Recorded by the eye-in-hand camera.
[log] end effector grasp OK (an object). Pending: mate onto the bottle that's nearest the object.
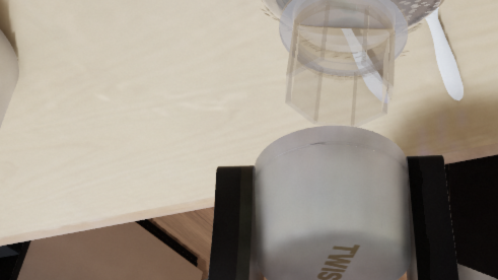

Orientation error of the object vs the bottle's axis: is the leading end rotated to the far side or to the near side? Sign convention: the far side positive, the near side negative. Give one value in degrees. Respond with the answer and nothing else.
1.5
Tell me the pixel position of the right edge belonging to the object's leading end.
(407, 173)
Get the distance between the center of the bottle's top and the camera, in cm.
15.9 cm
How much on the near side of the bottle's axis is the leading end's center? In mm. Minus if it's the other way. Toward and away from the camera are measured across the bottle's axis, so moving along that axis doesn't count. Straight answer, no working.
5
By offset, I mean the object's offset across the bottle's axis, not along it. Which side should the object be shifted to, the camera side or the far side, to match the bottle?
The far side, 5 mm.
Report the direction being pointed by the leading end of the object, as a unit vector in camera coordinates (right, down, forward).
[-0.03, -0.82, 0.58]
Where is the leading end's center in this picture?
(331, 172)
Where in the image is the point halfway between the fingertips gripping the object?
(332, 183)
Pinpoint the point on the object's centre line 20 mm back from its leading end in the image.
(333, 259)
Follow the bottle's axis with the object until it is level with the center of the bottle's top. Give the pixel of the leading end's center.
(339, 80)
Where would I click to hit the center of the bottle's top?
(338, 95)
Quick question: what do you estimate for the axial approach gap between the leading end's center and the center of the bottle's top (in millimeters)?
25 mm
